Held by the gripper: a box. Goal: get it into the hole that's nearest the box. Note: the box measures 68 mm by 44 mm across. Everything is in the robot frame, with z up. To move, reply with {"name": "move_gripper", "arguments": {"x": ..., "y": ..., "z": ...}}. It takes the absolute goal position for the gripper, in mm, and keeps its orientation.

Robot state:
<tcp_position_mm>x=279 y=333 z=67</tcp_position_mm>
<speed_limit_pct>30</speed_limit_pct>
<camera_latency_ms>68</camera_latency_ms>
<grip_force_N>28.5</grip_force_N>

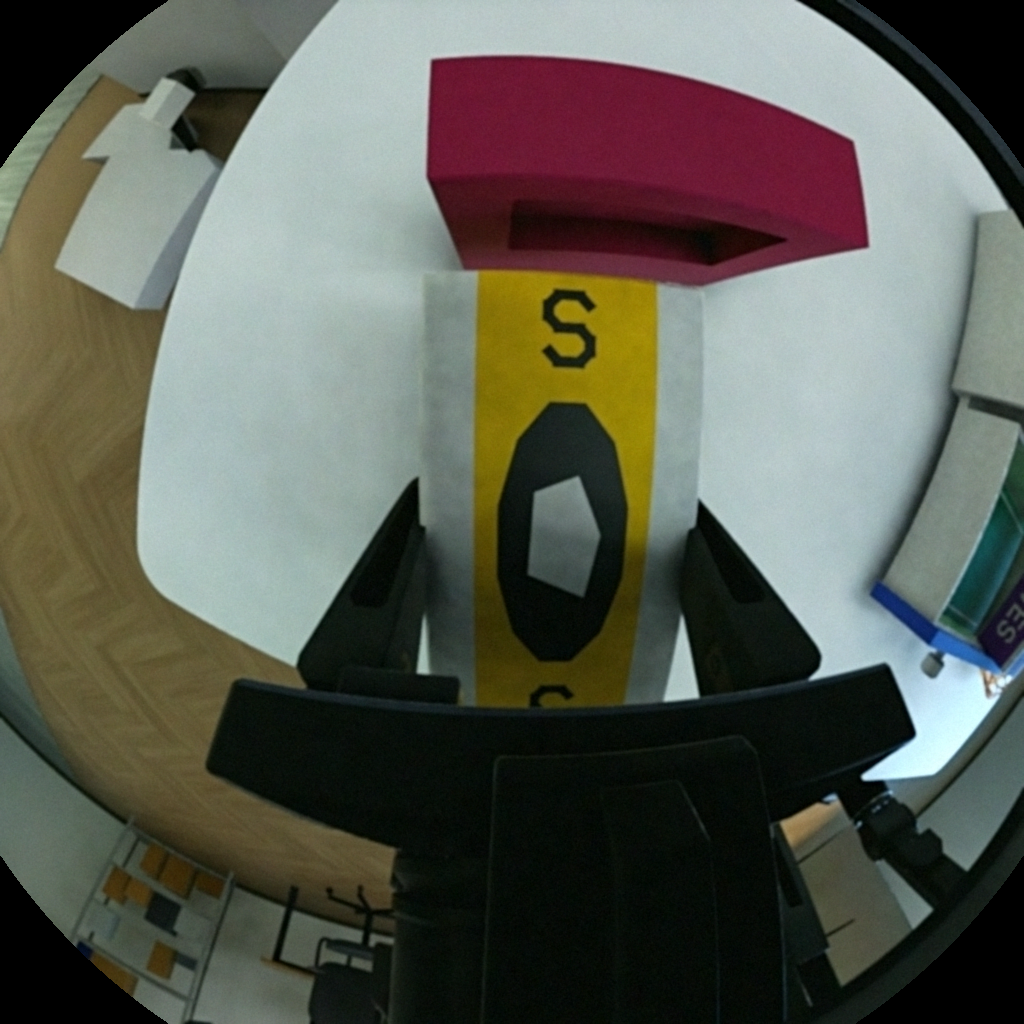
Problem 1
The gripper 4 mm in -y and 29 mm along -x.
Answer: {"name": "move_gripper", "arguments": {"x": 250, "y": 329, "z": 67}}
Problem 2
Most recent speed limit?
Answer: 30%
